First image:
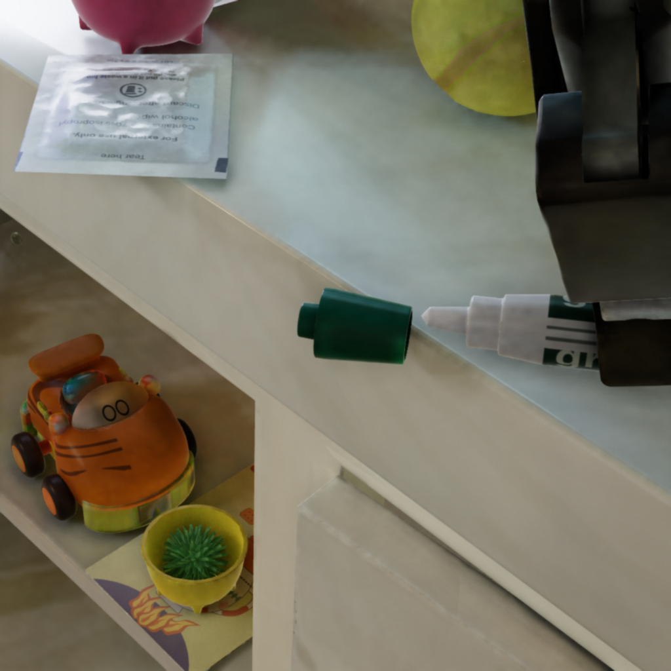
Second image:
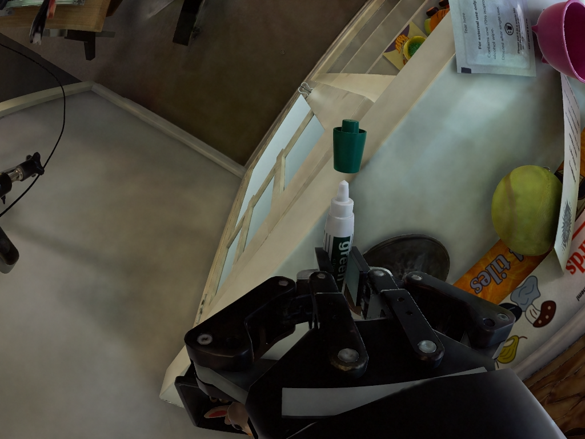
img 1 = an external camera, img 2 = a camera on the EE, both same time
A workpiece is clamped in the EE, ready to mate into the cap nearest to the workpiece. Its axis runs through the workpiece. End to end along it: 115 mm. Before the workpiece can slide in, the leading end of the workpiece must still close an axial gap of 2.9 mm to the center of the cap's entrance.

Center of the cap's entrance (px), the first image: (408, 335)
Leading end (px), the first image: (421, 315)
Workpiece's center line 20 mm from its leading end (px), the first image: (501, 324)
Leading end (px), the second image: (344, 179)
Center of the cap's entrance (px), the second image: (346, 169)
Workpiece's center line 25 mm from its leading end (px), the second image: (340, 220)
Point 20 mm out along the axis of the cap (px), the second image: (343, 200)
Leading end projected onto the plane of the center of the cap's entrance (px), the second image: (344, 174)
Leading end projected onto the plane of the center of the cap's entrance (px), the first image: (409, 314)
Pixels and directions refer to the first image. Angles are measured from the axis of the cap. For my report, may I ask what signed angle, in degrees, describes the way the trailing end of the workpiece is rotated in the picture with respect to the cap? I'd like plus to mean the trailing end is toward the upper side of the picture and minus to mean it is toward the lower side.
+2°
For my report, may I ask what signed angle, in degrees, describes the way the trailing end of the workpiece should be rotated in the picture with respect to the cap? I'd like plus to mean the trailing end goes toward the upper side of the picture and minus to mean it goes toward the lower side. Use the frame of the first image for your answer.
-2°
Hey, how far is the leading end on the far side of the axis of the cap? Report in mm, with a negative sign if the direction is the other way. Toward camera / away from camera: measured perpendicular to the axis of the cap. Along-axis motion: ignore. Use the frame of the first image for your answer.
-8.3
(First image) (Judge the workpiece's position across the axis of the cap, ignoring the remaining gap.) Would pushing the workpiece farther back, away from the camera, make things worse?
No
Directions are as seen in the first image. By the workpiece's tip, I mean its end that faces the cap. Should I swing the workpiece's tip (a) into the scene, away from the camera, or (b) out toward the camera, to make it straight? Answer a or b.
b
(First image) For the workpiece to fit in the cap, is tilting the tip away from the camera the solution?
No
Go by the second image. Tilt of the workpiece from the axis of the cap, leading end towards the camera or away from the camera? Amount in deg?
3° away
